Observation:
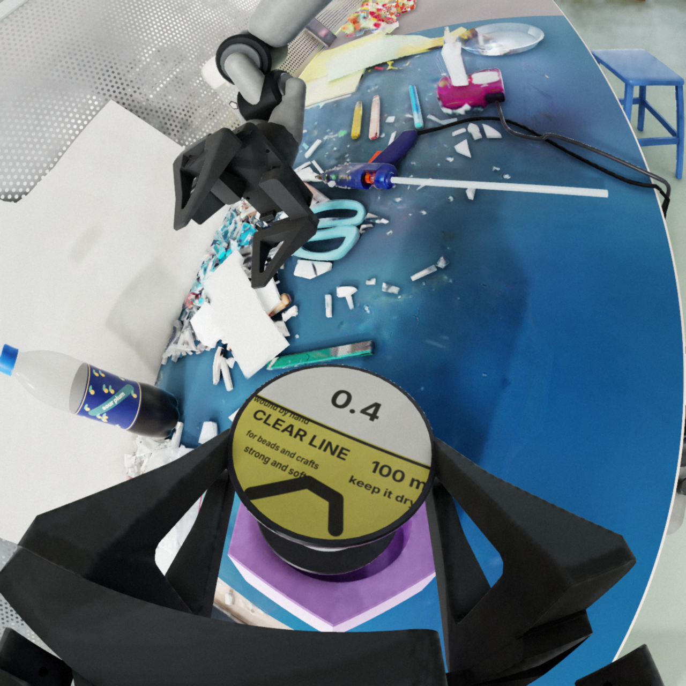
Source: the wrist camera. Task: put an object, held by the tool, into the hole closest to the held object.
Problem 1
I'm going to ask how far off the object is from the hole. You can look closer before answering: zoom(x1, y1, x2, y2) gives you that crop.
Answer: zoom(130, 290, 440, 600)
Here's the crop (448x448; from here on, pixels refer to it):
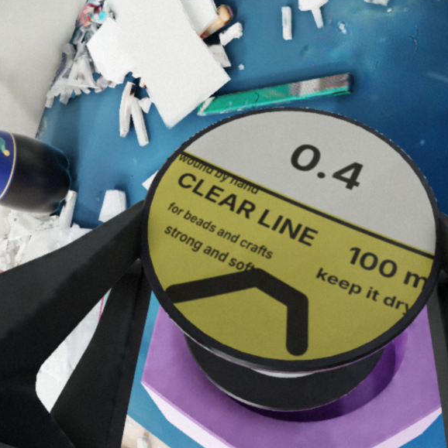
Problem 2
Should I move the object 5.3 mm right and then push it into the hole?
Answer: Not yet. Swing the object's rear end 10° away from the camera, pivoting on its leading end. Then make that move, and guide it straight in.
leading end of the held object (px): (286, 311)
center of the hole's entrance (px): (301, 322)
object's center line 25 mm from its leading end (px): (288, 284)
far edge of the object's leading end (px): (291, 224)
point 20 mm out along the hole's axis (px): (303, 293)
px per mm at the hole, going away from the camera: 2.5
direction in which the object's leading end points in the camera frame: [-0.06, 0.73, 0.68]
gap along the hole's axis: 7.5 mm
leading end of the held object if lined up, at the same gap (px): (302, 312)
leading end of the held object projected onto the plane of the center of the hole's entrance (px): (286, 321)
